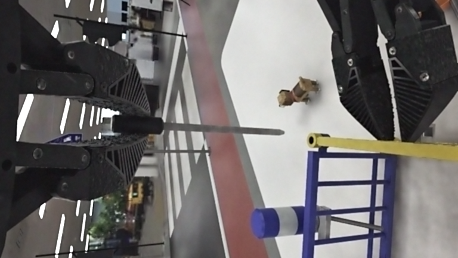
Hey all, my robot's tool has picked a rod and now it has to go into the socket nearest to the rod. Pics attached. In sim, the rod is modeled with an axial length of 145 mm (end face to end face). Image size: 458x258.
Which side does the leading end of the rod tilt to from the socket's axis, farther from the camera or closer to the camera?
farther

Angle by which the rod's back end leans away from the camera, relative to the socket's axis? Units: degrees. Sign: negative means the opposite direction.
-4

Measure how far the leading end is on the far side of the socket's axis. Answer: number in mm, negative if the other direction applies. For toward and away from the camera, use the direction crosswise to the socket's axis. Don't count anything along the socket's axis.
4.8
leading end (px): x=283, y=132
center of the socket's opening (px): x=311, y=140
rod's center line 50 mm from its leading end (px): x=234, y=129
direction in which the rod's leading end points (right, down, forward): [0.90, 0.05, 0.43]
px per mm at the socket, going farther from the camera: 0.7
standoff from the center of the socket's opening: 26.9 mm
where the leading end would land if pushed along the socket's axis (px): x=308, y=133
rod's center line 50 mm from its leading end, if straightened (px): x=232, y=130
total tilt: 4 degrees
